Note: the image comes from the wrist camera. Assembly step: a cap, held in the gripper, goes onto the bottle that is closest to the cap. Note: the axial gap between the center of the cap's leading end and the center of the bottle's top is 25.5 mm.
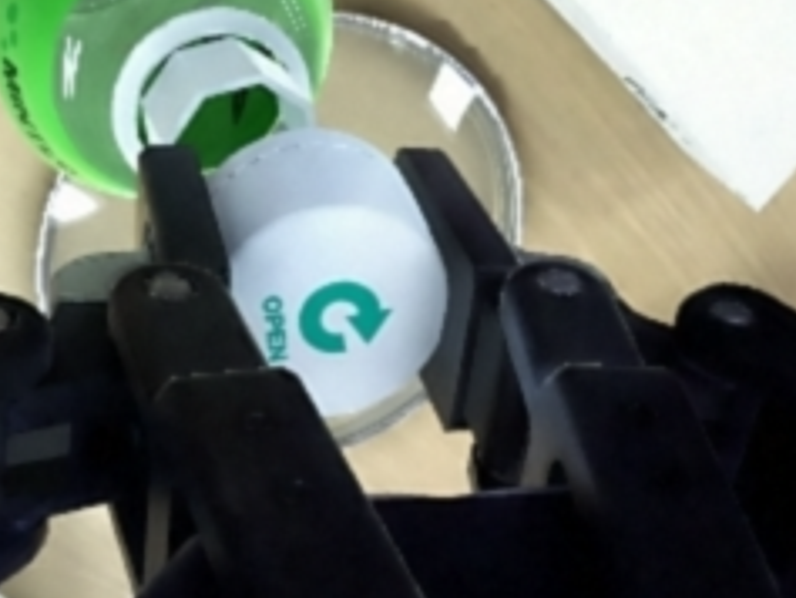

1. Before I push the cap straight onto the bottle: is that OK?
Not yet. Swing the cap's tail end 7° right and 3° up in the image, pivoting on its leading end. Then push it straight on.
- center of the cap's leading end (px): (301, 231)
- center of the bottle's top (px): (244, 153)
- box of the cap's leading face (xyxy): [186, 127, 411, 328]
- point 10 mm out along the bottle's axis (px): (262, 181)
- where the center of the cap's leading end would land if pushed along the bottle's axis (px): (249, 154)
